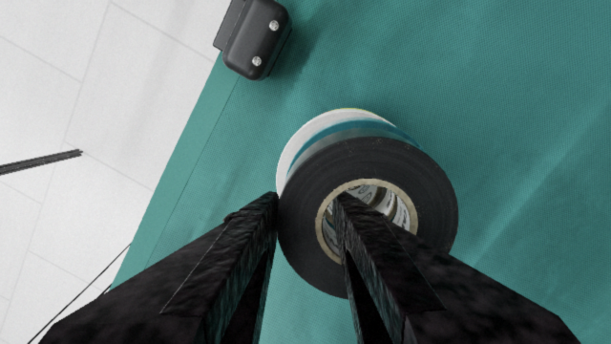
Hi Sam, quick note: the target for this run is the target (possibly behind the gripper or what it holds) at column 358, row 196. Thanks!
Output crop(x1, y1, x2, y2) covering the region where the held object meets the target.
crop(230, 64, 510, 344)
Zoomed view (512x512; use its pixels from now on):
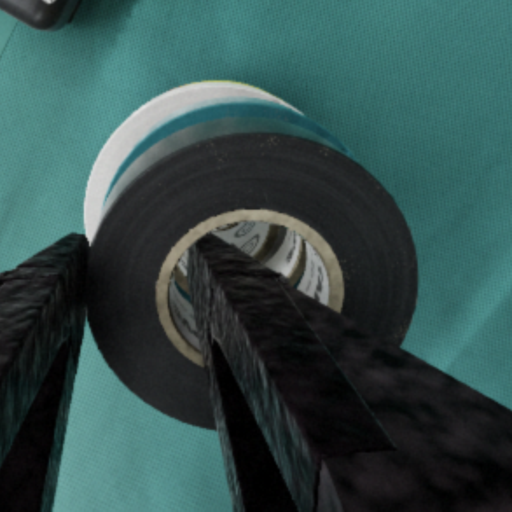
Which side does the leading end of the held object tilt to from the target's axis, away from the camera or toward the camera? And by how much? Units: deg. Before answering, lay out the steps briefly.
Leading end at (237, 259)
10 mm back along its center line: (243, 278)
If it were straight, that would be at (240, 275)
The difference has a component of 2.8 px away from the camera
At about 4.35 px/mm, that's 2.8 / 4.35 = 0.6 mm
Its back end leans asin(0.6 / 10) = 3° that way, so its leading end points toward the camera
Final answer: 3° toward
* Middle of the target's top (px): (235, 242)
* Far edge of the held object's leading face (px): (262, 380)
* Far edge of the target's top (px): (262, 367)
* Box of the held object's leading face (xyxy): [94, 116, 384, 381]
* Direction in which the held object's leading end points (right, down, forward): [0.05, -0.30, 0.95]
